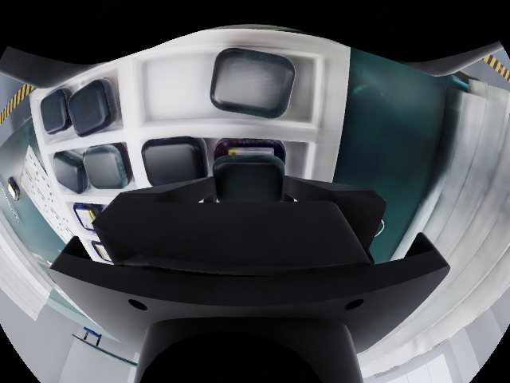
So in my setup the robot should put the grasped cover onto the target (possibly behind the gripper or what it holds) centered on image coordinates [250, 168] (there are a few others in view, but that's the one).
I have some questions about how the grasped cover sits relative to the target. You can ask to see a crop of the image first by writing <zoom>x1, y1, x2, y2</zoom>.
<zoom>190, 140, 290, 240</zoom>
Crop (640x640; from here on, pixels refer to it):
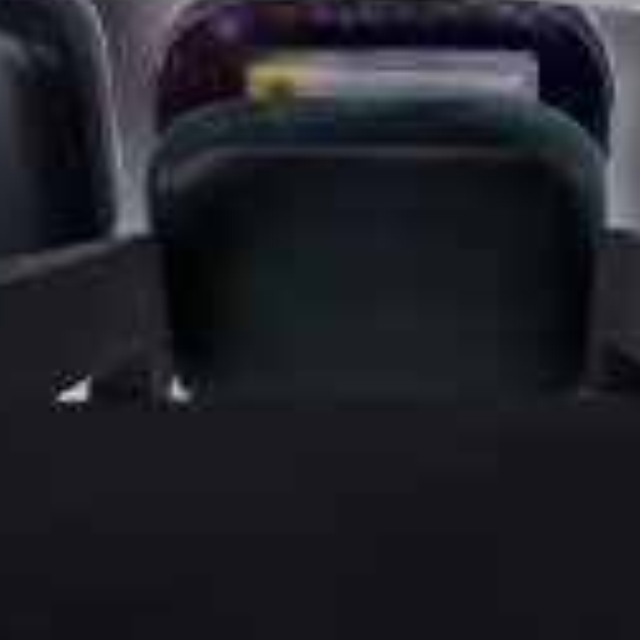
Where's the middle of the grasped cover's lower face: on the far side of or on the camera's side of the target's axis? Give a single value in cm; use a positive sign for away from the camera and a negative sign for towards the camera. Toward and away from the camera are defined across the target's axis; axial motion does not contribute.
0.85
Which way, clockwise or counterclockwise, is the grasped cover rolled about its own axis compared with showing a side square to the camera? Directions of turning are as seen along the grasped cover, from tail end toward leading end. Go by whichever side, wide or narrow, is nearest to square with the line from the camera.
counterclockwise
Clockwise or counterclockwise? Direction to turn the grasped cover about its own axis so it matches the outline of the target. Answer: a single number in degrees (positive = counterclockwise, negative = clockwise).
-2
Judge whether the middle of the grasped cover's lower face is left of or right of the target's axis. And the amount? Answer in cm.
left, 0.04 cm
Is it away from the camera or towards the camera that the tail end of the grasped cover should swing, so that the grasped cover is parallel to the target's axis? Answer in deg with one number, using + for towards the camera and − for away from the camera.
1
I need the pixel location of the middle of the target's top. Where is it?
[388, 186]
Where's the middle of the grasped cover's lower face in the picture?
[376, 273]
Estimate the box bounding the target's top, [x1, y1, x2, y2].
[238, 59, 540, 305]
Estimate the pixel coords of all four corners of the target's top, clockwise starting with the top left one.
[238, 59], [540, 64], [525, 305], [250, 299]
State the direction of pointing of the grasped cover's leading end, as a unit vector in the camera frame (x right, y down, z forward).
[0.04, -0.52, 0.85]
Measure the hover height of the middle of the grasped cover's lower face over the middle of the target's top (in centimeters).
0.28 cm
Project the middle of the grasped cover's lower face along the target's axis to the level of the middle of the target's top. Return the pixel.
[378, 260]
